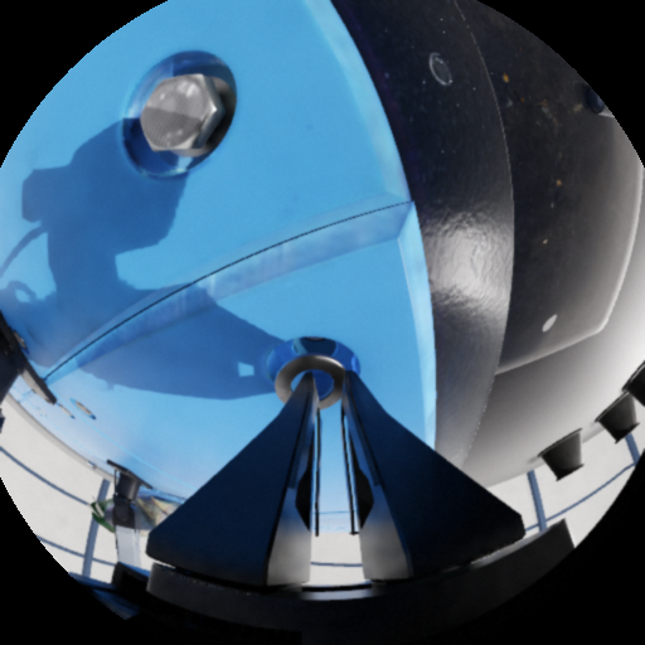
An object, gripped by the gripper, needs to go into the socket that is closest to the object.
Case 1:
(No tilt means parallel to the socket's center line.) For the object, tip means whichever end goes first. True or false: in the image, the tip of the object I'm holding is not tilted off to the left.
False
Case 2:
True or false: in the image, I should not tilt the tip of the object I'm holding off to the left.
True
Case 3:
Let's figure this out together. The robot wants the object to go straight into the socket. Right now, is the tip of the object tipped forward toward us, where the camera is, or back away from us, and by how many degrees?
Back away from us, 13 degrees.
